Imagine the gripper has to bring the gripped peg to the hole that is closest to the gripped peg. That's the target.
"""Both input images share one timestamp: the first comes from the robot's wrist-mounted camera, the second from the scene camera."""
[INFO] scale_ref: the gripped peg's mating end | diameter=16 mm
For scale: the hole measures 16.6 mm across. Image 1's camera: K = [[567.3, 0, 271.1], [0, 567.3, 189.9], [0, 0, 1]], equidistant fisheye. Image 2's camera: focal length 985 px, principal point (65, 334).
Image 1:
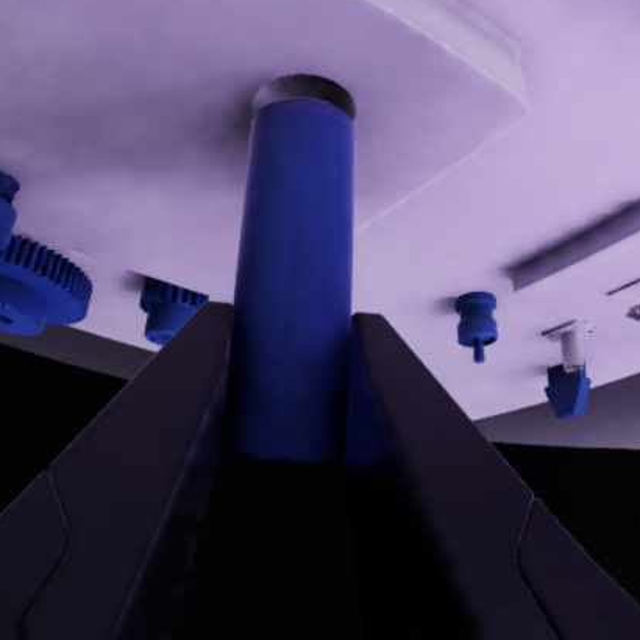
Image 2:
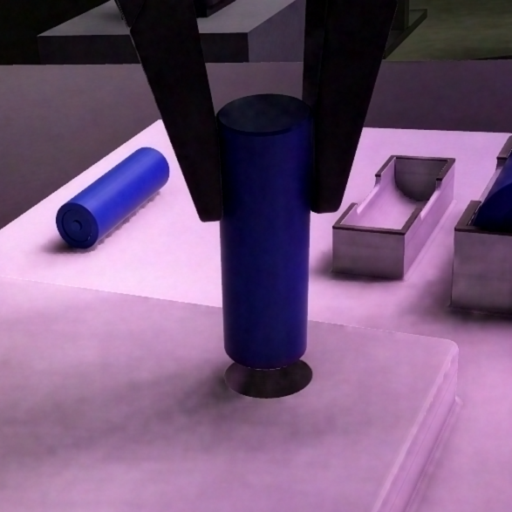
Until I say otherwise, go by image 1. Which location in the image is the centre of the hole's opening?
(304, 111)

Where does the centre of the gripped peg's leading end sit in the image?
(303, 125)

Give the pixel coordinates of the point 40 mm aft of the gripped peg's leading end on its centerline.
(285, 388)

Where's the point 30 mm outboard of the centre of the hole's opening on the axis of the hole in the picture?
(291, 276)

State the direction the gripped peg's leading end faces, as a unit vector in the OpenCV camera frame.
[0.08, -0.89, 0.44]

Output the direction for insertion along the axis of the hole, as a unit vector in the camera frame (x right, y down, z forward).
[0.09, -0.82, 0.56]

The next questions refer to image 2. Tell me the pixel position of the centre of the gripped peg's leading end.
(265, 346)

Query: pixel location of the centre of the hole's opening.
(267, 374)

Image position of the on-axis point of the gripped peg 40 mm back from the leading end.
(263, 162)

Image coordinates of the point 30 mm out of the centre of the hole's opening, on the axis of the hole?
(261, 234)

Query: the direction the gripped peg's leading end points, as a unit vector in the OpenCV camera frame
[0.13, 0.80, 0.59]

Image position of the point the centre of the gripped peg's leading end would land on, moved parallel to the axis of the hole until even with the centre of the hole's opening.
(266, 368)

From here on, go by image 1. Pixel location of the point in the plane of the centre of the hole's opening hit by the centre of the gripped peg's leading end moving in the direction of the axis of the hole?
(304, 101)

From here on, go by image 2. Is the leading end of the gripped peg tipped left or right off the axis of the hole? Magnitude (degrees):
Left, 2°

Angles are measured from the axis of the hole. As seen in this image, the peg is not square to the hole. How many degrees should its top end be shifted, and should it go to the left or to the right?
2 degrees, to the left

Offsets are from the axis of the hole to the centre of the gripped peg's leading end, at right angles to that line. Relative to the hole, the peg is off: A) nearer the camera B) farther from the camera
B

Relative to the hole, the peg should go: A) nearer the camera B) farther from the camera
A

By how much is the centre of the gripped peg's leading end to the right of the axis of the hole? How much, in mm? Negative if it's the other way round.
-0.3

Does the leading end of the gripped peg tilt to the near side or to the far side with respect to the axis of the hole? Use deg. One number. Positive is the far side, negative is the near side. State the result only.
+8

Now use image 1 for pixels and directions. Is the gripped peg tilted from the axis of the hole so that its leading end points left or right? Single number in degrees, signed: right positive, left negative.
-1

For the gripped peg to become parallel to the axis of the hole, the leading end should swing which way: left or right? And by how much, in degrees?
Right, 1°

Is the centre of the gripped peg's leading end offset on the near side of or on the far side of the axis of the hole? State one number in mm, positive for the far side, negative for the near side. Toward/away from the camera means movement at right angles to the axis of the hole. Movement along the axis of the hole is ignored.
-2.4

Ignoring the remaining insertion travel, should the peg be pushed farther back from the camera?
Yes.
